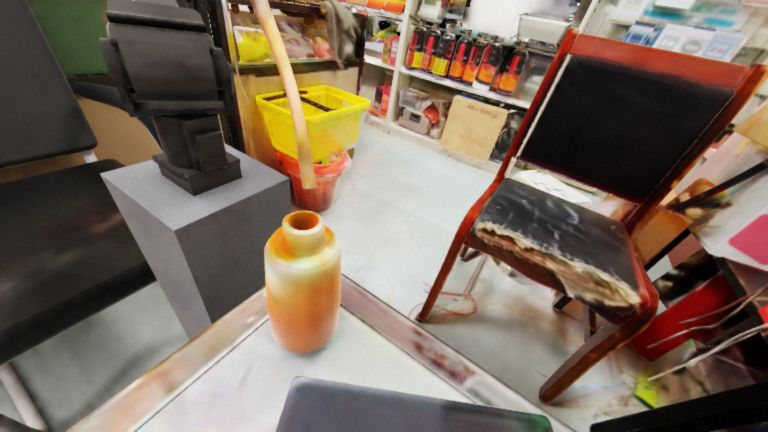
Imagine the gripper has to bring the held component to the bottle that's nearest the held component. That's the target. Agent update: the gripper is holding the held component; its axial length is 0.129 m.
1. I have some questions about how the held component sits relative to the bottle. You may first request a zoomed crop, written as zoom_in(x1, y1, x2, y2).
zoom_in(230, 140, 380, 290)
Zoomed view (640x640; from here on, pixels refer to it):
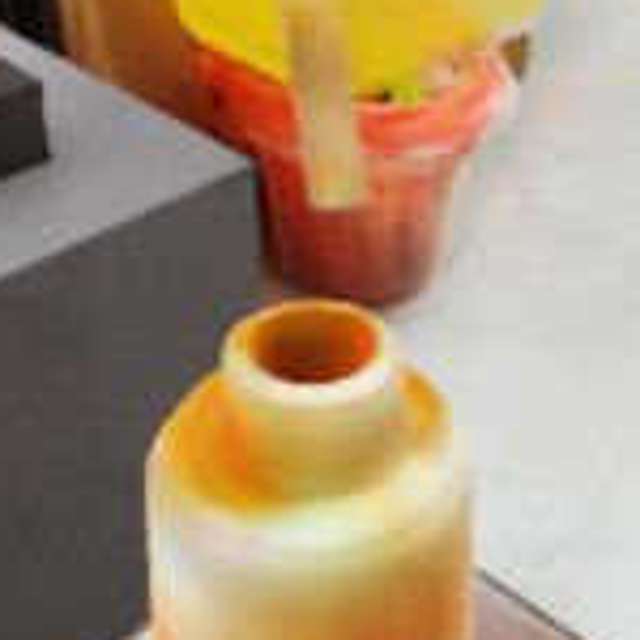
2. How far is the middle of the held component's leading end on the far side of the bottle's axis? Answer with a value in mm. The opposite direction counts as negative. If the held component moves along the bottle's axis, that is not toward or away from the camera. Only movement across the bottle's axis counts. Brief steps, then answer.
Lower end at [342, 208], bottle at [313, 346]
Gap along the axis ≈ 17.5 mm
Pushed straight in, it lands at [342, 325]
Its miss has a component of 20.2 px away from the camera
Scale that way ≈ 5.13 px/mm
Offset = 20.2 / 5.13 = 3.9 mm
Final answer: 3.9
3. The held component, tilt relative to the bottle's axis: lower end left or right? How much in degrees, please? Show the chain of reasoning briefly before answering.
Lower end at [342, 208]
20 mm back along its center line: [295, 34]
If it were straight, that would be at [342, 50]
The difference has a component of 47.1 px left
At about 9.65 px/mm, that's 47.1 / 9.65 = 4.9 mm
Its tail end leans asin(4.9 / 20) = 14° that way, so its lower end points right
Final answer: right, 14°
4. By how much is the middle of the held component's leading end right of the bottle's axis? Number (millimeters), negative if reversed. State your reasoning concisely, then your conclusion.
Lower end at [342, 208], bottle at [313, 346]
Gap along the axis ≈ 17.5 mm
Pushed straight in, it lands at [342, 325]
Its miss has a component of 29.1 px right
Scale that way ≈ 8.4 px/mm
Offset = 29.1 / 8.4 = 3.5 mm
Final answer: 3.5
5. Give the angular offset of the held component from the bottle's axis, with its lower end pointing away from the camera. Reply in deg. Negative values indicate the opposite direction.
-22
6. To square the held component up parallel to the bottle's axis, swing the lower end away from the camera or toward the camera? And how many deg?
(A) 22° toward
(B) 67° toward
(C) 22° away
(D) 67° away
C
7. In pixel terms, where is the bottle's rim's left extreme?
[249, 347]
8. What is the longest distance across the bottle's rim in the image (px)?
126 px
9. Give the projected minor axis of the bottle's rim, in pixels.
75 px
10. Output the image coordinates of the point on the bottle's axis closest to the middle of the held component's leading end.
[311, 227]
